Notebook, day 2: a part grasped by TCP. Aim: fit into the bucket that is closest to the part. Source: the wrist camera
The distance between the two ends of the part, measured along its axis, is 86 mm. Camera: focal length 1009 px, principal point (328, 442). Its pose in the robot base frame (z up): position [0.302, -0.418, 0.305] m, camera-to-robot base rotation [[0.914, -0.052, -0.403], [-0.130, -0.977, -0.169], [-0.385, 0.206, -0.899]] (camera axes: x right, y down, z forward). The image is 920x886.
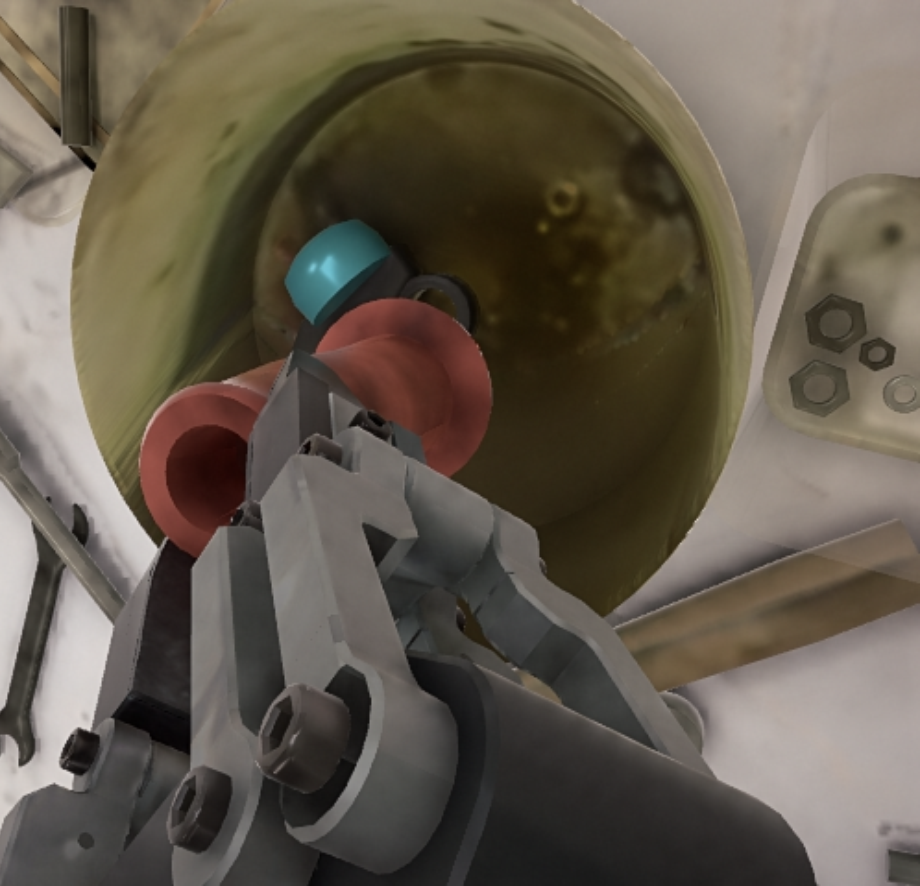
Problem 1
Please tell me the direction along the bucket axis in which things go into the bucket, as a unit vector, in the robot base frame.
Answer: [0.00, 0.00, -1.00]
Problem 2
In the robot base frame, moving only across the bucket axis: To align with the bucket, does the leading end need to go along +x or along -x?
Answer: -x
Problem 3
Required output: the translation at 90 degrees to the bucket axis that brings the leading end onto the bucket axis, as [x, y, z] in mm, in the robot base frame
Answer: [-8.0, 12.4, 0.0]
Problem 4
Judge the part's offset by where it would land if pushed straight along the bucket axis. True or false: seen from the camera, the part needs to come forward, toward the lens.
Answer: False
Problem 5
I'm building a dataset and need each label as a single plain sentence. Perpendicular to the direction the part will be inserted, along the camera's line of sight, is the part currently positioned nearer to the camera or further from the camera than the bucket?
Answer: It is positioned nearer to the camera.
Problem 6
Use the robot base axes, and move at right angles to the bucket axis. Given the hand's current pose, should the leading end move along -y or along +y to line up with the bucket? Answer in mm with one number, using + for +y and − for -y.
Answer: +12
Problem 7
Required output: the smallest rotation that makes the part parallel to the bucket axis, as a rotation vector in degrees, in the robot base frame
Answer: [1, 0, 0]
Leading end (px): (400, 393)
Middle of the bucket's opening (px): (366, 340)
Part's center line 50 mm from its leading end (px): (311, 434)
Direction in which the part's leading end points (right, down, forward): [0.39, -0.19, 0.90]
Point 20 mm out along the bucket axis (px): (333, 351)
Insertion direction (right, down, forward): [0.39, -0.21, 0.90]
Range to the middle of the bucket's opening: 23.3 cm
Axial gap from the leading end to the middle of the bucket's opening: 3 mm
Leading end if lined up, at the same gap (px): (361, 342)
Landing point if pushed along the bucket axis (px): (405, 391)
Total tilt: 1°
